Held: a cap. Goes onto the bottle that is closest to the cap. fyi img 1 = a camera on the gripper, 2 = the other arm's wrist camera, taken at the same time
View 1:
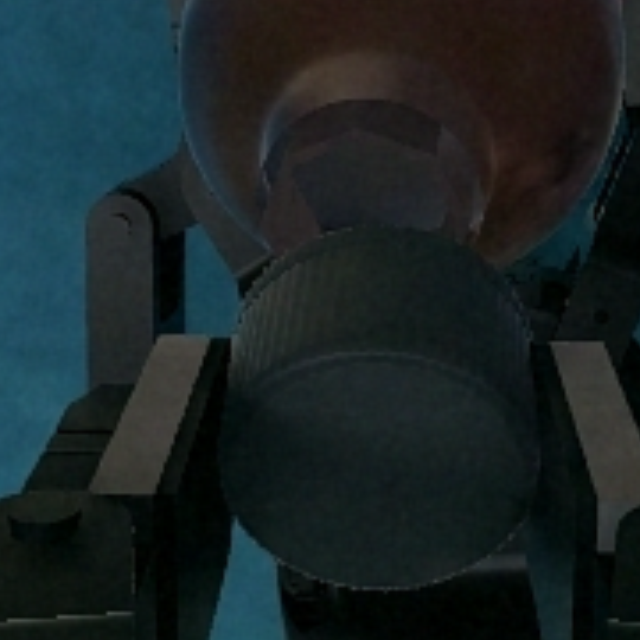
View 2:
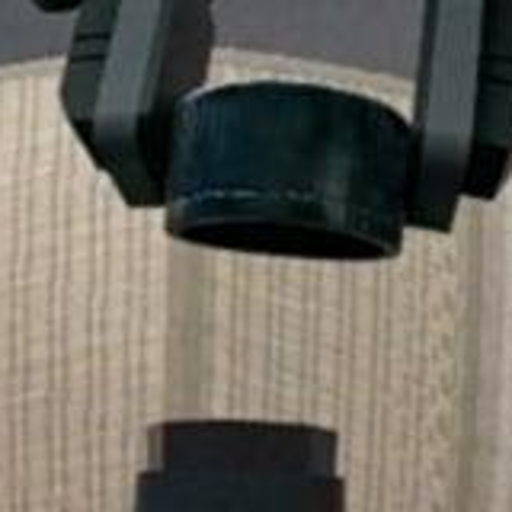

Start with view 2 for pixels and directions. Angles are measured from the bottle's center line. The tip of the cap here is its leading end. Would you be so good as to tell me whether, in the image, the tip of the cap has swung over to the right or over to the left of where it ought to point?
It has swung 3° over to the left.
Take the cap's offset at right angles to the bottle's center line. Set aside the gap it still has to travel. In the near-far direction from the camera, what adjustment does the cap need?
Move it farther from the camera.
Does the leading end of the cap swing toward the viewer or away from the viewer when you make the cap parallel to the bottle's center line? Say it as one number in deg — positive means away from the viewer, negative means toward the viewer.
-7
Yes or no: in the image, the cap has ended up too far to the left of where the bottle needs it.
No
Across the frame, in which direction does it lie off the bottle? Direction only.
right
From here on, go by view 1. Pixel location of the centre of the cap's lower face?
(382, 347)
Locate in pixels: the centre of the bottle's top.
(365, 226)
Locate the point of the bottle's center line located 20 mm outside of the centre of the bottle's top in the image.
(346, 312)
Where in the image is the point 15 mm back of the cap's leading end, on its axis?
(378, 448)
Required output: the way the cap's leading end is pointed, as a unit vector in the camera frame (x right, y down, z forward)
[0.02, -0.46, 0.89]
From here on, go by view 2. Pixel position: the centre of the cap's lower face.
(282, 241)
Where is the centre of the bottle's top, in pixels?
(243, 426)
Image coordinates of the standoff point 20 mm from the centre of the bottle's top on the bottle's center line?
(248, 281)
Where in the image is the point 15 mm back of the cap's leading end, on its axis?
(292, 139)
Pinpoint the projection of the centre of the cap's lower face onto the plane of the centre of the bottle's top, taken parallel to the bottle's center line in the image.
(275, 426)
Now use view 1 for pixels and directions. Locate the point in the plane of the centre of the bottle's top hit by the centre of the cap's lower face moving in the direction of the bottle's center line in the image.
(401, 232)
